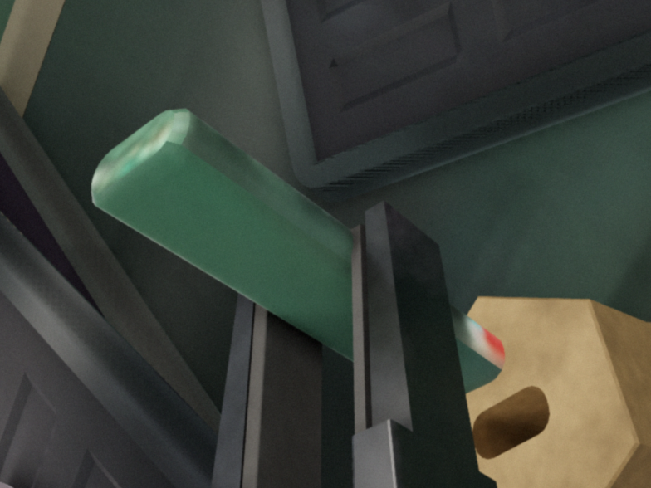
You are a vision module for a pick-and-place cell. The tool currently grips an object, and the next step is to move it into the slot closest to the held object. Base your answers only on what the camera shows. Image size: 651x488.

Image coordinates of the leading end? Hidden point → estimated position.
[464, 374]
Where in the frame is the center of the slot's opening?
[509, 422]
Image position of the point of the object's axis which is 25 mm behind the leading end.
[386, 321]
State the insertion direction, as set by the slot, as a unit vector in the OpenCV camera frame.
[0.72, 0.32, 0.62]
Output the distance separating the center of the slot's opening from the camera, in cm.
20.5 cm
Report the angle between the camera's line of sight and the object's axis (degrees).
43
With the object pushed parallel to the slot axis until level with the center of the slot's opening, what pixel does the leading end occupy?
[532, 393]
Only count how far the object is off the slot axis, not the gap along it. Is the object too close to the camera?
Yes.
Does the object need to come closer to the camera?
No.
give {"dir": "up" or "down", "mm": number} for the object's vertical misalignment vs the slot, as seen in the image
{"dir": "up", "mm": 7.2}
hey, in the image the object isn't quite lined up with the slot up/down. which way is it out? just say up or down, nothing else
up
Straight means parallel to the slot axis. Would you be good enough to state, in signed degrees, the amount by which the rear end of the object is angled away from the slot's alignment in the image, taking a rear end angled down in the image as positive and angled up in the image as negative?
-12°
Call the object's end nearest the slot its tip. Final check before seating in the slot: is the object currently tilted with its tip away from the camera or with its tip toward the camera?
It is tilted with its tip 3° away from the camera.
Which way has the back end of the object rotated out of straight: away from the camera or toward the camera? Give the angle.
Toward the camera, 3°
